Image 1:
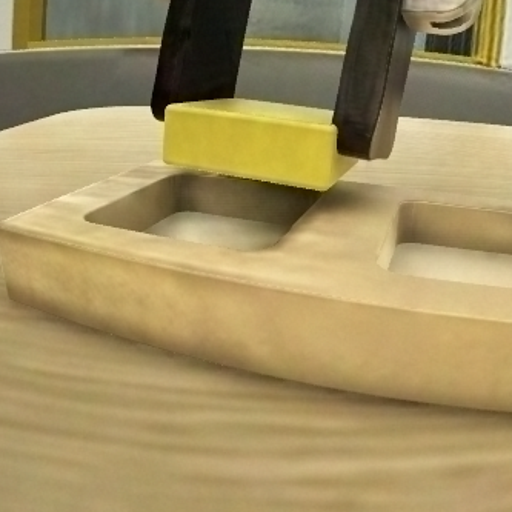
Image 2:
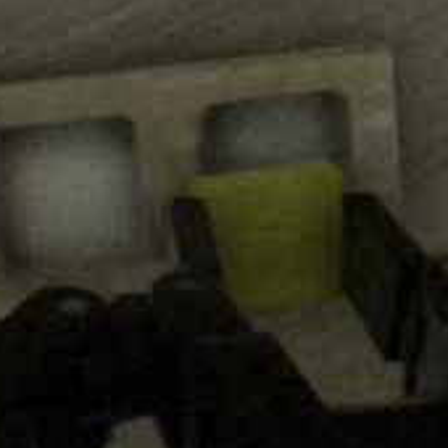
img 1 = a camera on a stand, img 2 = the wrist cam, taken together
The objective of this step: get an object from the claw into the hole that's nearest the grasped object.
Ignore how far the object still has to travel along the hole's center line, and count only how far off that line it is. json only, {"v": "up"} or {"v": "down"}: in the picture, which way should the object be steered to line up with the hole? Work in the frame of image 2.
{"v": "up"}
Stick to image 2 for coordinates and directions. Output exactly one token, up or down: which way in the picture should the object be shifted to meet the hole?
up
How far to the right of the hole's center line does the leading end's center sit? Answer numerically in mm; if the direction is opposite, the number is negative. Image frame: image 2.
-5.4
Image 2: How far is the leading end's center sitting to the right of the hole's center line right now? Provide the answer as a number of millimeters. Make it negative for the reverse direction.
-5.4
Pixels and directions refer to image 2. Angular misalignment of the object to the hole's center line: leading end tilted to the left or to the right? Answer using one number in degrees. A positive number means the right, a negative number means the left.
2.7
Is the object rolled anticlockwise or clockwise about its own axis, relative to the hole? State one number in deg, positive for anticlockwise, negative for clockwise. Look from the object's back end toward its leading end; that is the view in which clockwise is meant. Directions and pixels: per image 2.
0.5
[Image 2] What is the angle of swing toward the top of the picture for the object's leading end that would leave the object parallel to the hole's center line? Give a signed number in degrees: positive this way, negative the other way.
-2.6
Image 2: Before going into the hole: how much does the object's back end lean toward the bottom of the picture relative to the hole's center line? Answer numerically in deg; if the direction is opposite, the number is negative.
2.6
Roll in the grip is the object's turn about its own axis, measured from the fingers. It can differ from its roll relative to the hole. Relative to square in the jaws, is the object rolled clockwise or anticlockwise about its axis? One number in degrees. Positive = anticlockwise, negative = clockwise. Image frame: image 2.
5.8
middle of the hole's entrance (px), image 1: (210, 202)
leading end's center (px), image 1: (267, 163)
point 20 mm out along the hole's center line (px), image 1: (211, 92)
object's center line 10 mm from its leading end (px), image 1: (272, 113)
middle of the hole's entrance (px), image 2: (283, 172)
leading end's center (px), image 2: (265, 230)
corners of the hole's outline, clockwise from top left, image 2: (202, 104), (348, 87), (357, 234), (215, 256)
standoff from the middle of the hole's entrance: 5.5 mm
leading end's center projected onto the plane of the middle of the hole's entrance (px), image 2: (259, 224)
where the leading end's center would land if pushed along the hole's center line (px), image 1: (267, 190)
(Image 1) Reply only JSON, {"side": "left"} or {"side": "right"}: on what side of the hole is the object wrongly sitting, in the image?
{"side": "right"}
